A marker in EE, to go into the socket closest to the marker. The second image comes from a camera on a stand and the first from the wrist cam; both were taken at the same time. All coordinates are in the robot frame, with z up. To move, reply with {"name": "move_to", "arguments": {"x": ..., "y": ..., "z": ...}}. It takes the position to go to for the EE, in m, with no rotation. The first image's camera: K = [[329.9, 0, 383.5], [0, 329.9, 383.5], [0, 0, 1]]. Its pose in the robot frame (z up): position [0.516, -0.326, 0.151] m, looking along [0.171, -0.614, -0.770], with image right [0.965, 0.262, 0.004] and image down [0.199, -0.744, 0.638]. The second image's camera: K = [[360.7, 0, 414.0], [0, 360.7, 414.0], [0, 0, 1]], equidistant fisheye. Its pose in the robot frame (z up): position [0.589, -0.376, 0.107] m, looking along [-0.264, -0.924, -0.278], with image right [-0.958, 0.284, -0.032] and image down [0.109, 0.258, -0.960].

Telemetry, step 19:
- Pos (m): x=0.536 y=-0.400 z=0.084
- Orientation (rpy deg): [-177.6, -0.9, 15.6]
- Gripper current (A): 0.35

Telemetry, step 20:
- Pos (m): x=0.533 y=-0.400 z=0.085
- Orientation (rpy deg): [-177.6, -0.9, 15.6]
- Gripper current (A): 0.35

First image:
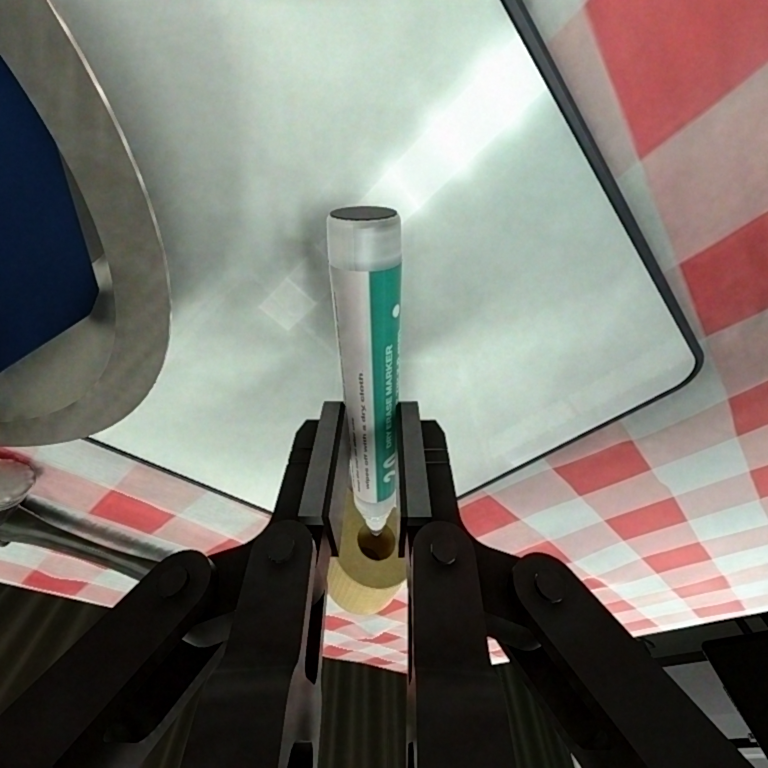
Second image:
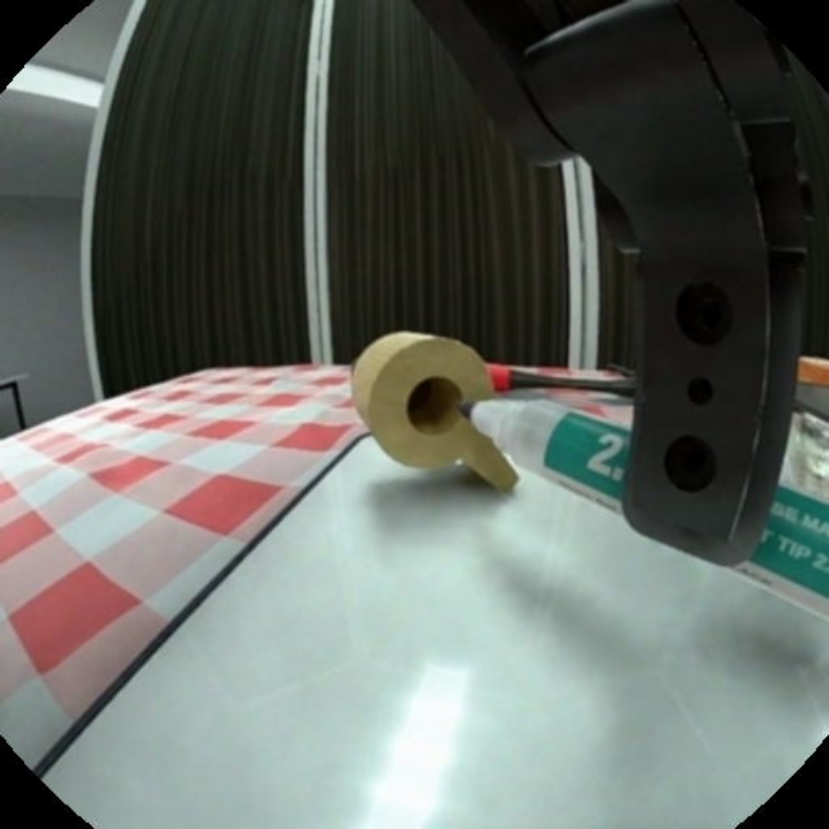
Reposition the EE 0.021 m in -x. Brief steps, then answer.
Now at x=0.533 y=-0.400 z=0.085
Move by x=-0.021 y=0.000 z=0.000
x: 0.533 - 0.021 = 0.512
y: -0.400 + 0.000 = -0.400
z: 0.085 + 0.000 = 0.085
Answer: {"name": "move_to", "arguments": {"x": 0.512, "y": -0.400, "z": 0.085}}

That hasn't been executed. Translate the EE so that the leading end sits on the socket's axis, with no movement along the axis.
{"name": "move_to", "arguments": {"x": 0.536, "y": -0.400, "z": 0.082}}
